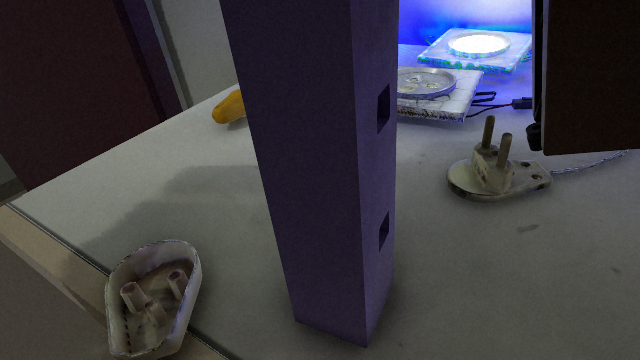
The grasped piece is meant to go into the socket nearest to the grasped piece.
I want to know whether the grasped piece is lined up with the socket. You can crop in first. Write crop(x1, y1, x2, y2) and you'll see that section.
crop(330, 0, 610, 280)
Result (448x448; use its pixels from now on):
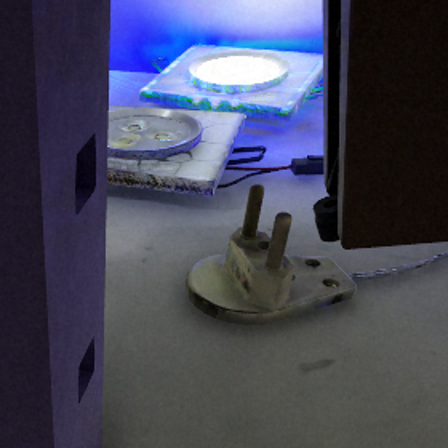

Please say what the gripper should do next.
Tilt the grasped piece's tail end 25° down in the image and 5° farther from the camera, pivoting on its leading end. Twist it 4° clockwise, as seen from its tail end. Shift the grasped piece 3.8 mm up in the image and 4.5 mm closer to the camera. Then push it straight in.

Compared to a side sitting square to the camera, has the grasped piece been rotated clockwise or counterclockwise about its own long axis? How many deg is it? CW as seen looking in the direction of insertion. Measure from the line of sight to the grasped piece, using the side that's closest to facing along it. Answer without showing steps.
32° counterclockwise

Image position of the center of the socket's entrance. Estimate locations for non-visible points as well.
[86, 173]

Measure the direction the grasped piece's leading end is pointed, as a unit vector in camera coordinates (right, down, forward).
[-0.82, 0.24, 0.52]

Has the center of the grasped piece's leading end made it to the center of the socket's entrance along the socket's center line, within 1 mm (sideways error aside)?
No

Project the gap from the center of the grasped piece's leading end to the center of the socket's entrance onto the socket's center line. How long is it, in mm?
34.8 mm

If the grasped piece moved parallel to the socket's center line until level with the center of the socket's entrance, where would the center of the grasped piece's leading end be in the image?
[90, 197]
